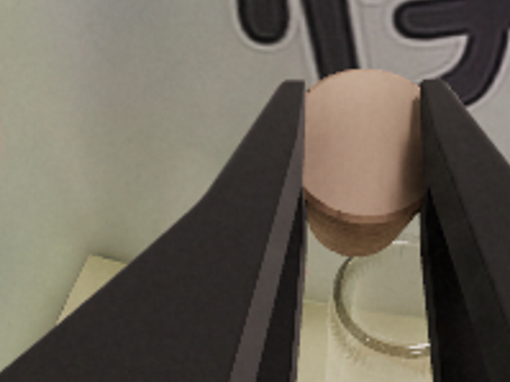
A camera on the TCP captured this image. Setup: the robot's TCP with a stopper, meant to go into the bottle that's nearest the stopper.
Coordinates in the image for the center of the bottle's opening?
(409, 289)
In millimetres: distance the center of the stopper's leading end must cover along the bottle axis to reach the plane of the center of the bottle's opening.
18.8 mm
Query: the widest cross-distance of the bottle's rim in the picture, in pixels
119
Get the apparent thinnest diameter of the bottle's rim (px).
97
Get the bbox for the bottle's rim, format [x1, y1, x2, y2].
[348, 241, 468, 341]
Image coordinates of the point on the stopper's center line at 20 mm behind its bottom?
(362, 173)
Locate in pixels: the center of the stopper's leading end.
(355, 211)
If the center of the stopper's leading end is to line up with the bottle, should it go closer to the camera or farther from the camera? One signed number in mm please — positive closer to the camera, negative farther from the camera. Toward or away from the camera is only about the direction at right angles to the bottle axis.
3.3
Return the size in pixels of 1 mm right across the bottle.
5.5
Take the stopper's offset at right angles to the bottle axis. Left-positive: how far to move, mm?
-11.3 mm
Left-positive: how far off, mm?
11.3 mm
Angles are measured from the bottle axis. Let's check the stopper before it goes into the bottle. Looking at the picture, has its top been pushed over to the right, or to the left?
Right
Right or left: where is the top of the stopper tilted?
right
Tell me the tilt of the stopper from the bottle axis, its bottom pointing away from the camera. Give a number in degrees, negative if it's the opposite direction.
19
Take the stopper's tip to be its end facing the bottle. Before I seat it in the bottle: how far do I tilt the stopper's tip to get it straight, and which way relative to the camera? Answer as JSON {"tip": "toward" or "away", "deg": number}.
{"tip": "toward", "deg": 19}
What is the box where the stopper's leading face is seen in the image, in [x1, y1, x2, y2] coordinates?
[305, 166, 405, 258]
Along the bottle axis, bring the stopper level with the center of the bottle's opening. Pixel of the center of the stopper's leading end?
(350, 267)
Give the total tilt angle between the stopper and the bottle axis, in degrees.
19
